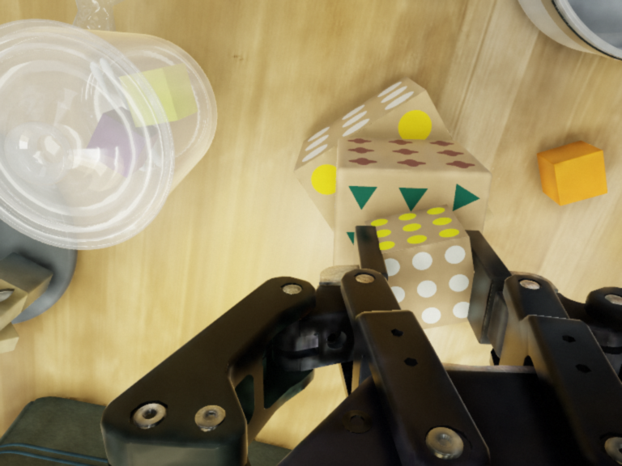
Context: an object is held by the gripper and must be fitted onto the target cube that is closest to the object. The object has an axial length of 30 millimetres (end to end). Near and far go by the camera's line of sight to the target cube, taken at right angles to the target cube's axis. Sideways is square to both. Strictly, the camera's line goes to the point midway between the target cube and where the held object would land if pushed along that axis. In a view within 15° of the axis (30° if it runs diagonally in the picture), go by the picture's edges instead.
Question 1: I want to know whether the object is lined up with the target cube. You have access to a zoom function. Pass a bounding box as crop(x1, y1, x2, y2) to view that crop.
crop(320, 110, 600, 390)
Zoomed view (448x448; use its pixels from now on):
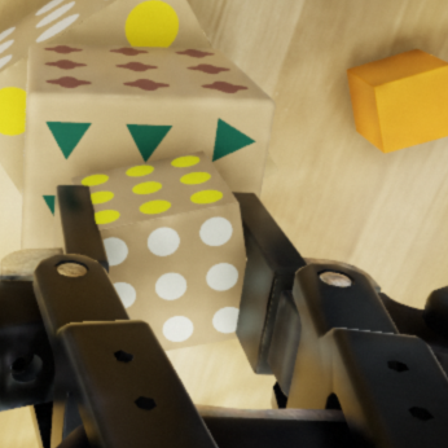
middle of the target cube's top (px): (140, 210)
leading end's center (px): (146, 222)
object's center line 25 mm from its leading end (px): (166, 275)
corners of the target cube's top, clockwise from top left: (28, 92), (278, 101), (241, 316), (19, 306)
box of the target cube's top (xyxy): [19, 92, 278, 316]
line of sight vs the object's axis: 26.2°
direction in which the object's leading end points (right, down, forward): [0.04, -0.38, 0.92]
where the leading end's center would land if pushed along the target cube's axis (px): (145, 219)
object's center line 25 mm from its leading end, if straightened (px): (163, 275)

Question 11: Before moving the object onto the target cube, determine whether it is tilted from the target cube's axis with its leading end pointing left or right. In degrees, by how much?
left, 1.1°

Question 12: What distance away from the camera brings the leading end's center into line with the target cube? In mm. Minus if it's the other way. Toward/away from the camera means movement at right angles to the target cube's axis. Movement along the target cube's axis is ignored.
-2.5

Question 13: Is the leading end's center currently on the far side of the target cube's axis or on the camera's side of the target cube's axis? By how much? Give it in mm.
far side, 2.5 mm

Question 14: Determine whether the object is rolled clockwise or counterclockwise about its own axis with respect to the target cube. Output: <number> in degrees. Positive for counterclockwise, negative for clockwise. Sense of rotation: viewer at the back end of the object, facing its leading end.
14.4

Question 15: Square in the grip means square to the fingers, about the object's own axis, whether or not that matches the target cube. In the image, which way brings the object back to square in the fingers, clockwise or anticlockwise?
clockwise
